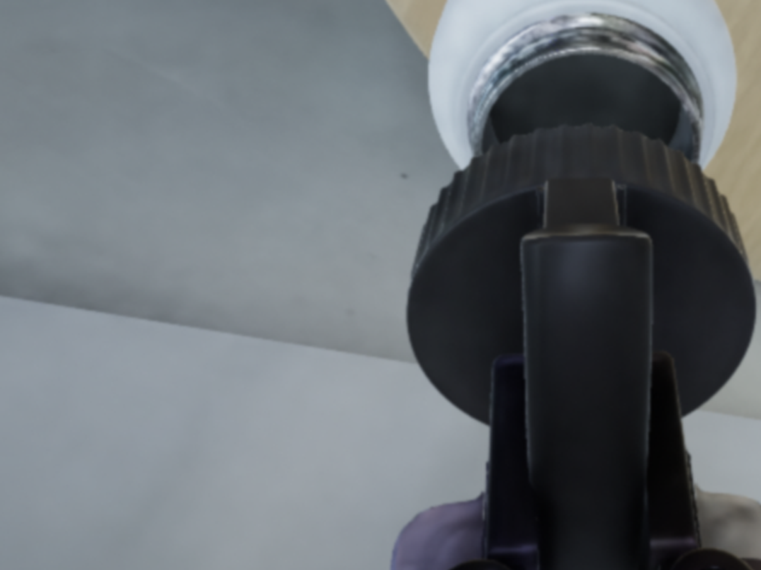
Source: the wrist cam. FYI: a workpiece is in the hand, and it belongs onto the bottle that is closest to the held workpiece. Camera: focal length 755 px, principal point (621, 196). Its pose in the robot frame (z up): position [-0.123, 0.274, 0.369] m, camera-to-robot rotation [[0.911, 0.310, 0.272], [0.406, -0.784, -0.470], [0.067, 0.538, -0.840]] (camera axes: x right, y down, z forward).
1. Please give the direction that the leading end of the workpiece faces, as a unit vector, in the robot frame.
[0.00, 0.00, -1.00]

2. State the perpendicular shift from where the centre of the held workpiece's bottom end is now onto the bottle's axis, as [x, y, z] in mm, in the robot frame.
[-0.1, 7.0, 0.0]

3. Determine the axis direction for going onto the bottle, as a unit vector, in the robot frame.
[0.00, 0.00, -1.00]

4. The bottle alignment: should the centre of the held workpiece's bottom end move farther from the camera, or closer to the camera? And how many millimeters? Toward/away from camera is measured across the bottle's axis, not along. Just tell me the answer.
6.4 mm closer

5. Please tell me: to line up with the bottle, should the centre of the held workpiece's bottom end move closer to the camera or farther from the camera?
closer
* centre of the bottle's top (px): (588, 154)
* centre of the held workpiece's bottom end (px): (582, 264)
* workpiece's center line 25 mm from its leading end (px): (584, 345)
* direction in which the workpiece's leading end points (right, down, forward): [-0.06, -0.54, 0.84]
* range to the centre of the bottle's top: 19.1 cm
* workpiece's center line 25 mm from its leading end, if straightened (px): (585, 345)
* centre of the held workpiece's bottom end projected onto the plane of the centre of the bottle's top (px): (578, 177)
